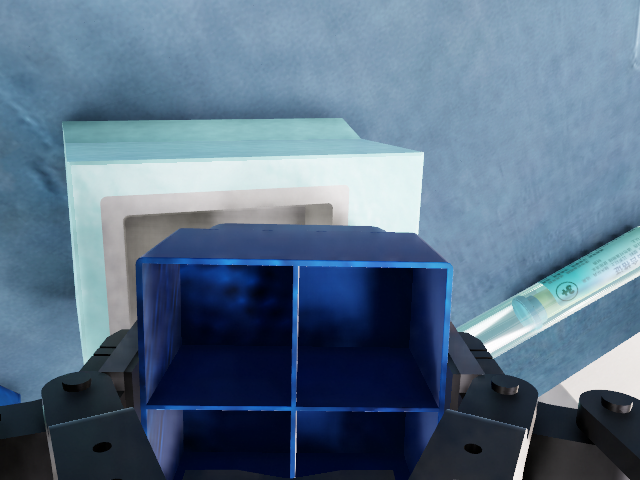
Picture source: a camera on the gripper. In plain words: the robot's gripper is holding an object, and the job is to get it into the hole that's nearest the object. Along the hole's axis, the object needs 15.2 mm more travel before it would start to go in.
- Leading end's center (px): (297, 320)
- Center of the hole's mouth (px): (236, 308)
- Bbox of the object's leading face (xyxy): [198, 222, 398, 412]
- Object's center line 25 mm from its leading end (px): (295, 349)
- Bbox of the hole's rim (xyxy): [122, 202, 333, 419]
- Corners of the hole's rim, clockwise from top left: (122, 215), (333, 202), (327, 383), (135, 419)
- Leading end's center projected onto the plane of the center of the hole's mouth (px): (280, 303)

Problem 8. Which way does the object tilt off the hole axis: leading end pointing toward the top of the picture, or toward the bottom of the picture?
Down

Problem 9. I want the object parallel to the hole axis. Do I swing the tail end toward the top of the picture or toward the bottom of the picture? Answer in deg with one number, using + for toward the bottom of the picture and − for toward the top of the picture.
6

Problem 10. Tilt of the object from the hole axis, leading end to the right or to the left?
Right

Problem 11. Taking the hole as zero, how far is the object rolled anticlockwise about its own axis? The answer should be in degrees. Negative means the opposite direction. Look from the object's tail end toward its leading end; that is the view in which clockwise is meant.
-1
